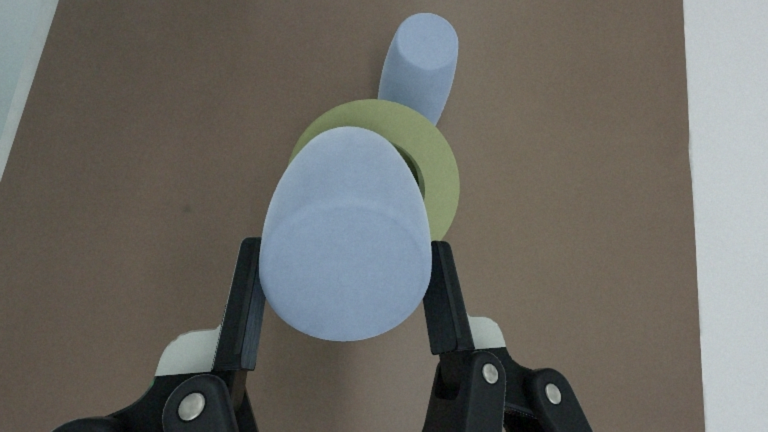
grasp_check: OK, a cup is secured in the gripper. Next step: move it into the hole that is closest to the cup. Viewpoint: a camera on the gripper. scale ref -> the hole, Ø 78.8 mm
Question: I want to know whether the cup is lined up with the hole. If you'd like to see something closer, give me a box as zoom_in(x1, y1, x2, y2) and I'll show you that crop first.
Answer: zoom_in(260, 90, 490, 320)
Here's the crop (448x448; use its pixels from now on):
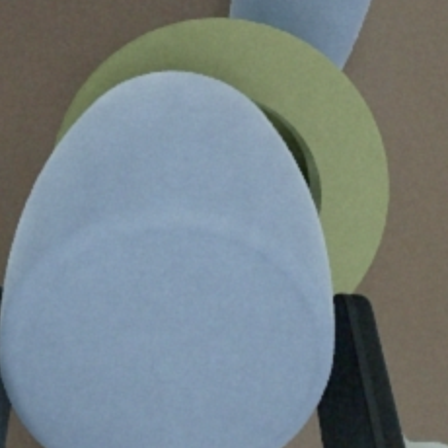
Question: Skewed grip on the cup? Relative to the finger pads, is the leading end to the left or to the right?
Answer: right
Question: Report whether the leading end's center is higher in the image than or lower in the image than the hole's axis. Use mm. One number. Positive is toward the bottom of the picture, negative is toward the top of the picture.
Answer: -7
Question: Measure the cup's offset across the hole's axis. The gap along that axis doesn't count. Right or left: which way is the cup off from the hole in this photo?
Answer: It's off to the left.
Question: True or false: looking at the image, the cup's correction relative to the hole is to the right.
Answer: True
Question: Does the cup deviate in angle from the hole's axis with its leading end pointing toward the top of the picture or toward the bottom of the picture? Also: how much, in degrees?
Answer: up, 8°
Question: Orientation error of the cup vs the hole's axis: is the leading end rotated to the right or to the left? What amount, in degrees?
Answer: left, 6°
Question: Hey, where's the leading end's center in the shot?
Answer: (178, 188)
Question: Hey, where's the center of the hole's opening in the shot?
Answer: (219, 200)
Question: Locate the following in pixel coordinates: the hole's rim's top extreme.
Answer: (218, 94)
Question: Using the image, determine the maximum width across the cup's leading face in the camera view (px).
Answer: 226 px
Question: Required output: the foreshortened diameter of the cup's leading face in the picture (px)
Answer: 216 px
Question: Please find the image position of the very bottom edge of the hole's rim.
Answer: (220, 296)
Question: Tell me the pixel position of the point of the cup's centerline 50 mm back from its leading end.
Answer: (176, 241)
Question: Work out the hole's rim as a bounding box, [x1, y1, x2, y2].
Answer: [117, 94, 321, 296]
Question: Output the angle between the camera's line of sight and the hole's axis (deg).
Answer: 9°
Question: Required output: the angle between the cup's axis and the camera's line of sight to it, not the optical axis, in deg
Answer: 16°
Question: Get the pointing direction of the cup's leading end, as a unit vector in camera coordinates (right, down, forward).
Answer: [-0.11, -0.38, 0.92]
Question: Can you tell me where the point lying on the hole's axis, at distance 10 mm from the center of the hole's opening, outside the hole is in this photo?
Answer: (218, 204)
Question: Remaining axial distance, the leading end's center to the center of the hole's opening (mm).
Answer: Can't tell exactly from nearly end-on: probably 4 to 24 mm. A side view would help.
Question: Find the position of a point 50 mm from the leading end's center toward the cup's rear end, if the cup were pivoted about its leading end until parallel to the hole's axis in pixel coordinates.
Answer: (153, 215)
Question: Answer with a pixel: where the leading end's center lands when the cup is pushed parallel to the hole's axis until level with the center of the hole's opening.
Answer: (183, 182)
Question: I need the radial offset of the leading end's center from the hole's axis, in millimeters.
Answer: 15 mm
